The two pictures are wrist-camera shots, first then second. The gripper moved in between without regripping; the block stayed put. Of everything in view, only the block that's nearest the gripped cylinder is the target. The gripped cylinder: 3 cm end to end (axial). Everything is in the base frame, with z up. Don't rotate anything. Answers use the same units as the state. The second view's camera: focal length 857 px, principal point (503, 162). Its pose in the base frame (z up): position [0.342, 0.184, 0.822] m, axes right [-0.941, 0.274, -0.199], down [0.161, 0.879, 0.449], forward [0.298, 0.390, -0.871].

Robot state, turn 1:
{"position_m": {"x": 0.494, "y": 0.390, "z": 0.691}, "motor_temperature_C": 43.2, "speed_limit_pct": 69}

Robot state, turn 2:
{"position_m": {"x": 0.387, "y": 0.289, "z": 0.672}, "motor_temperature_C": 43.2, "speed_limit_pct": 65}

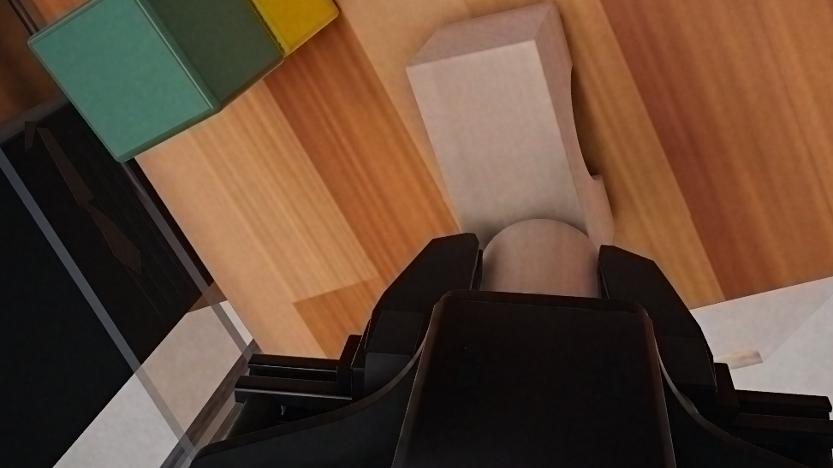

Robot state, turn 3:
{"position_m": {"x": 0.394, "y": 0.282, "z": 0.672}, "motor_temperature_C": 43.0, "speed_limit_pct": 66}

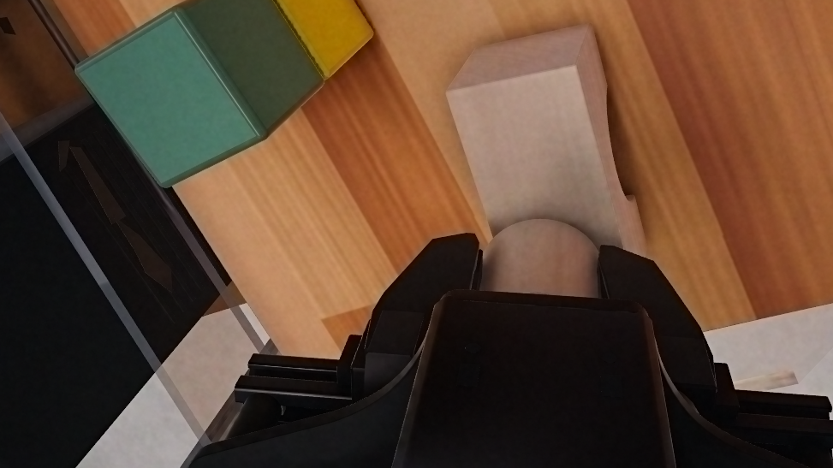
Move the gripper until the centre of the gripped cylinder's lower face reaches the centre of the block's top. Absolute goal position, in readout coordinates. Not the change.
{"x": 0.390, "y": 0.267, "z": 0.668}
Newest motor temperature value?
43.0 C
